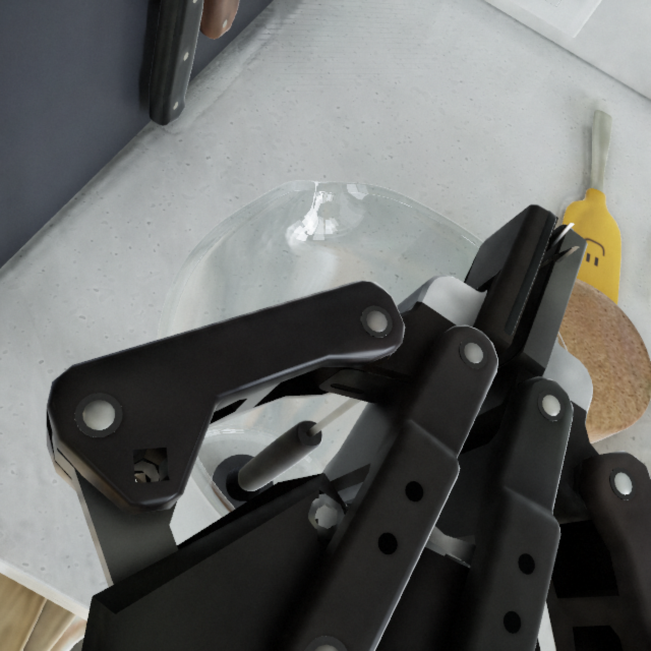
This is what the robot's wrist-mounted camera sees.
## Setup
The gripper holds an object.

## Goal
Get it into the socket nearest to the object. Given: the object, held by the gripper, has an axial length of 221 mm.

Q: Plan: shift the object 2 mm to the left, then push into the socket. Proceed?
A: No. Swing the object's upper end 5° to the left and 4° toward the top of the picture, pivoting on its leading end. Then make that move, and slide it straight in.
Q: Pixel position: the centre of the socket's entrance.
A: [243, 483]
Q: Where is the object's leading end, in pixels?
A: [249, 479]
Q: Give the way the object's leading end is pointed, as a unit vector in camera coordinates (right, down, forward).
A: [-0.39, 0.41, 0.83]
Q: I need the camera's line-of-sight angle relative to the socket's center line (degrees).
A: 20
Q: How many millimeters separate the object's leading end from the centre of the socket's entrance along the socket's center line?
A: 3 mm
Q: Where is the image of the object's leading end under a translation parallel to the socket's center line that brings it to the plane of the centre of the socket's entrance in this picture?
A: [247, 481]
